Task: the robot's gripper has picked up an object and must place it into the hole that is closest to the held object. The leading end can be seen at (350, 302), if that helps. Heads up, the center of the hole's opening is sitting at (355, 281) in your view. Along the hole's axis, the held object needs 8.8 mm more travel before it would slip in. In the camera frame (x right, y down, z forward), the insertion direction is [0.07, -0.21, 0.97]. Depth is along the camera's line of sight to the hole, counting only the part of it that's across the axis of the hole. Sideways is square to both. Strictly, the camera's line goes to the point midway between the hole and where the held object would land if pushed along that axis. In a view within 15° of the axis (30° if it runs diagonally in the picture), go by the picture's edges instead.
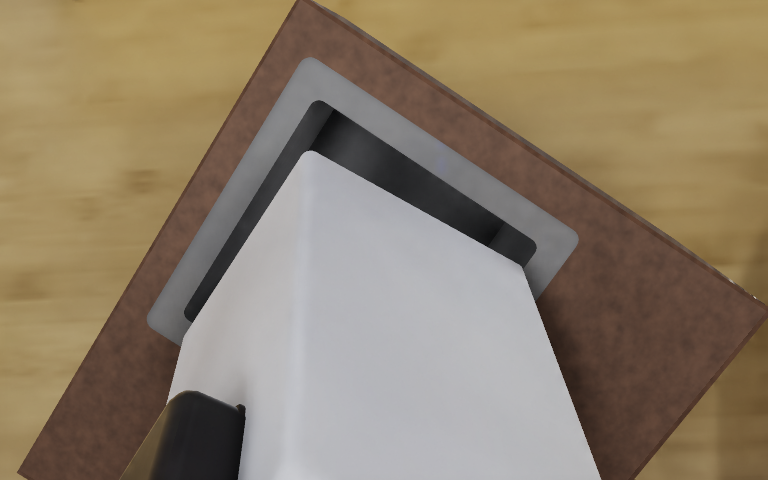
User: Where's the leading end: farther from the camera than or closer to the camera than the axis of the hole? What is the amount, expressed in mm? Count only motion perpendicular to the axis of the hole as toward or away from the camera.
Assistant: farther, 0.4 mm

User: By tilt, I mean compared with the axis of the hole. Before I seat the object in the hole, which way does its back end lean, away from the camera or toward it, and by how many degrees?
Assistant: Away from the camera, by 15.7 degrees.

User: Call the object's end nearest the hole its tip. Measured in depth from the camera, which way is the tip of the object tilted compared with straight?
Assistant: Toward the camera

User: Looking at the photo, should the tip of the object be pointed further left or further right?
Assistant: It should be pointed further right.

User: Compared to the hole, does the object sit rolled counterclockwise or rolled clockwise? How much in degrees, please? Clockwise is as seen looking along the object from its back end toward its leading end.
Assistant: clockwise, 0.3°

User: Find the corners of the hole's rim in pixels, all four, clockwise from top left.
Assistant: (315, 96), (540, 245), (391, 449), (180, 315)

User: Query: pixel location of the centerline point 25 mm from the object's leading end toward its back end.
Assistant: (355, 437)

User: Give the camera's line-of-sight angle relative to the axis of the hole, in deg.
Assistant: 16.6°

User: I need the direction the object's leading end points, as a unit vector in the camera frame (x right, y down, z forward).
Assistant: [-0.06, -0.53, 0.85]

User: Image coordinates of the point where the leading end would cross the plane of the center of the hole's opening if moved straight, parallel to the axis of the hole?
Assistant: (357, 284)
